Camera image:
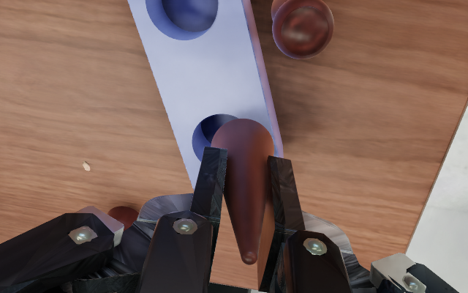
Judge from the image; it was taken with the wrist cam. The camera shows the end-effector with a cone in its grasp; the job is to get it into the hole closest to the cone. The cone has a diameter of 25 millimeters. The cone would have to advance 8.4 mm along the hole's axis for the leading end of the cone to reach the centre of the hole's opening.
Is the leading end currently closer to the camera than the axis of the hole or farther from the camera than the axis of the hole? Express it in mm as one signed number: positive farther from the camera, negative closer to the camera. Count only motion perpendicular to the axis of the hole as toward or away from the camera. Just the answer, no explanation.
-4
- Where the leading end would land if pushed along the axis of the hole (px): (244,140)
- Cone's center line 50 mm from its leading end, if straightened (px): (228,229)
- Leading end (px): (242,149)
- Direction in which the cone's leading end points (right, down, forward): [0.00, -0.28, 0.96]
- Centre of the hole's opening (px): (223,143)
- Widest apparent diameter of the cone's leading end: 64 px
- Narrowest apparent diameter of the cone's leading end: 61 px
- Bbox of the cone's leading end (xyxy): [210, 118, 274, 179]
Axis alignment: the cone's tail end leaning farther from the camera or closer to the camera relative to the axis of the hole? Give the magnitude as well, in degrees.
Closer, 10 degrees
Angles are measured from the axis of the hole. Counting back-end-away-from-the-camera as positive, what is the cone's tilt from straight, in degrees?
-10 degrees
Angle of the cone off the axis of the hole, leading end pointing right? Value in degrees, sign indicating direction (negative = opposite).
-3
